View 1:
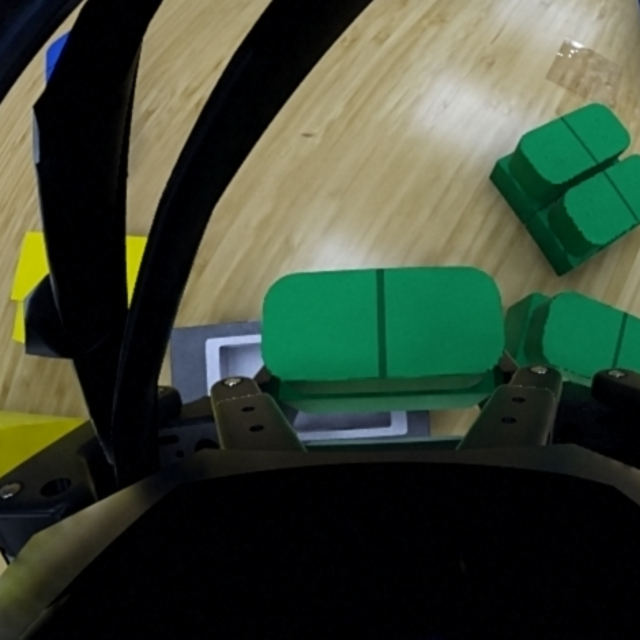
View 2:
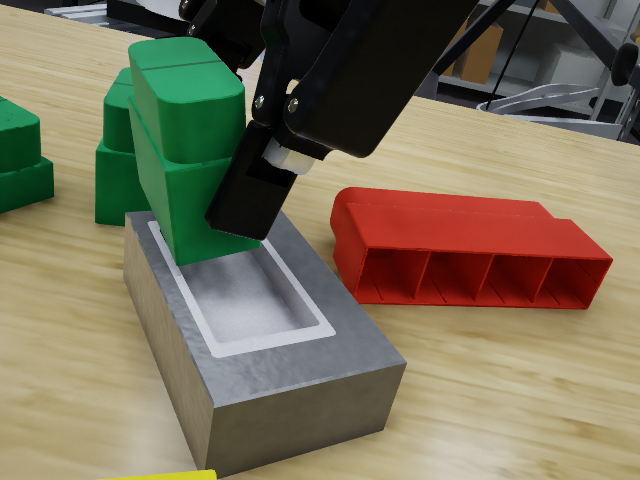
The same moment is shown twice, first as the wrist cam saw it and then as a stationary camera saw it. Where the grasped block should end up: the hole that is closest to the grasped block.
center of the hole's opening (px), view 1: (301, 385)
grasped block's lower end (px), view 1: (387, 369)
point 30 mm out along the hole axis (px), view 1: (282, 386)
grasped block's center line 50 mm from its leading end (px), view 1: (382, 330)
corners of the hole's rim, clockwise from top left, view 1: (218, 345), (385, 333), (391, 427), (224, 435)
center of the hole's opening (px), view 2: (234, 273)
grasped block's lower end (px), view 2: (196, 211)
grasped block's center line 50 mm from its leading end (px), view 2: (184, 89)
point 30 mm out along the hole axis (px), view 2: (244, 200)
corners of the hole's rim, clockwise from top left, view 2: (158, 228), (246, 221), (321, 324), (217, 344)
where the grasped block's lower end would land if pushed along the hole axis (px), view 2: (194, 225)
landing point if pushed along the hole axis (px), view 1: (387, 369)
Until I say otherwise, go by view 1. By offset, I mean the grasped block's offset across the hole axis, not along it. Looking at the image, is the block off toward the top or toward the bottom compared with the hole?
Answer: It's off toward the top of the image.
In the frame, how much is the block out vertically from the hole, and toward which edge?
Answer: 6.3 mm, toward the top edge
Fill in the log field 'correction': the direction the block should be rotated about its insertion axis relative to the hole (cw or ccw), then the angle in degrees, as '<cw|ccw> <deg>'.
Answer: ccw 1.9
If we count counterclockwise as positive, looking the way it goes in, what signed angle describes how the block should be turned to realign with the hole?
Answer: 1.9°
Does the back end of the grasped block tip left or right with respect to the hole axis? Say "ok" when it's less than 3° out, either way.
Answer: ok
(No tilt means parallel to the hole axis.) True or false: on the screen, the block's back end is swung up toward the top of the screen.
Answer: True
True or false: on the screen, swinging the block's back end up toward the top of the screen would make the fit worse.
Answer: True
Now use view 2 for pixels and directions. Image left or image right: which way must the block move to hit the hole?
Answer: Image right
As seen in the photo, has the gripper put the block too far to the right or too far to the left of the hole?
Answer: It has put it too far to the left.
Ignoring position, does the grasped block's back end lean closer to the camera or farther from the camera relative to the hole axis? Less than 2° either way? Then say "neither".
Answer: closer
